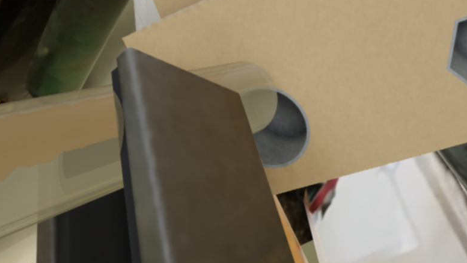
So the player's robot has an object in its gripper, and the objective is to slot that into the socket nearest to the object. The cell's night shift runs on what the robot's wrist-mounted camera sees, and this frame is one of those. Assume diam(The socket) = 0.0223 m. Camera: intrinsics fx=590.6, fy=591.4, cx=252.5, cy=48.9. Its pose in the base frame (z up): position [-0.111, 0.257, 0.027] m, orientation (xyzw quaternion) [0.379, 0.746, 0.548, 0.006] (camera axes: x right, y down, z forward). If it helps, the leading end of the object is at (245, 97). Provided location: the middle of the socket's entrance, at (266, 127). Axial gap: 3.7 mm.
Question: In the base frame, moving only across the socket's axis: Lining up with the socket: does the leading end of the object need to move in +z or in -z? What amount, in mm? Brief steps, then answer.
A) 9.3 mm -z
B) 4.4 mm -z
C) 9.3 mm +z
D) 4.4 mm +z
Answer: Move right ≈ 4.9 mm, along [-0.75, 0.30, 0.59]
Move down in the image ≈ 9.6 mm, along [0.66, 0.35, 0.67]
z: 4.9 × 0.59 + 9.6 × 0.67 = 9.3 mm
Answer: C

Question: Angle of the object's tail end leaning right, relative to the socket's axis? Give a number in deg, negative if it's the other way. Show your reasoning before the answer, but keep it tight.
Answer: Leading end at (245, 97)
50 mm back along its center line: (118, 134)
If it were straight, that would be at (156, 191)
The difference has a component of 39.0 px left
At about 4.77 px/mm, that's 39.0 / 4.77 = 8.2 mm
Its tail end leans asin(8.2 / 50) = 9° that way, so its leading end points right
Answer: -9

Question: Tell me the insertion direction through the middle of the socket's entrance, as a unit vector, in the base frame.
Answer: [0.00, 0.89, -0.46]

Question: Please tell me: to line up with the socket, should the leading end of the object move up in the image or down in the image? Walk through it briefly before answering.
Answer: Leading end at (245, 97), socket at (266, 127)
Gap along the axis ≈ 3.7 mm
Pushed straight in, it lands at (249, 92)
Its miss has a component of 32.9 px up in the image
Scale that way ≈ 3.42 px/mm
Offset = 32.9 / 3.42 = 9.6 mm
Answer: down

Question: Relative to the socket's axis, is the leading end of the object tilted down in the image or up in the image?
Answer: down

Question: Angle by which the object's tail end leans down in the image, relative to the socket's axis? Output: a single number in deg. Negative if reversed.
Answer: -11

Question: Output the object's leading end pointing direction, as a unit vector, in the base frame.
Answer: [0.00, 0.98, -0.22]

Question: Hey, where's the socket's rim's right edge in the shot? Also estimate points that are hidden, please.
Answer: (306, 133)

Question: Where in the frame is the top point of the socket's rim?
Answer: (267, 89)

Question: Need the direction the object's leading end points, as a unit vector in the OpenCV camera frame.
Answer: [0.47, -0.07, 0.88]

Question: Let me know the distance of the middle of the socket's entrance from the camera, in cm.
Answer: 16.2 cm
